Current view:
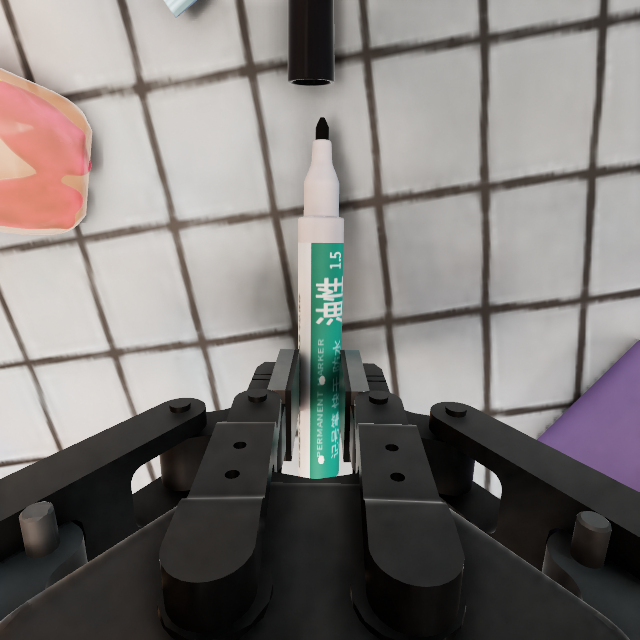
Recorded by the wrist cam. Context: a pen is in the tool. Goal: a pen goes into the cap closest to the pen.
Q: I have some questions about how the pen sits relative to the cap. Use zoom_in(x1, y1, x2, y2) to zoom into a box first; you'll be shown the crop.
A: zoom_in(210, 0, 400, 190)
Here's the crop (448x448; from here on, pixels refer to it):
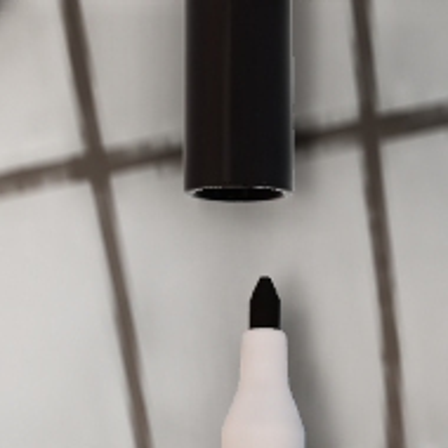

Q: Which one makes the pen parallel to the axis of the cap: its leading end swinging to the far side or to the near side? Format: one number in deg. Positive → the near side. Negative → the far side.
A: +10

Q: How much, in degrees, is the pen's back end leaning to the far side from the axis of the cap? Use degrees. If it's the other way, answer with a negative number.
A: -10

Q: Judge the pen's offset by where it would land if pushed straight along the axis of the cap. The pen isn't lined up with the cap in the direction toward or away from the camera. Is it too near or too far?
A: Too near
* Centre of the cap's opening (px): (238, 194)
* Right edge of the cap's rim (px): (282, 194)
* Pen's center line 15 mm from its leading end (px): (263, 392)
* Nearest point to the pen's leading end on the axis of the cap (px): (238, 280)
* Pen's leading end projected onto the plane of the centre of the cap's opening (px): (265, 189)
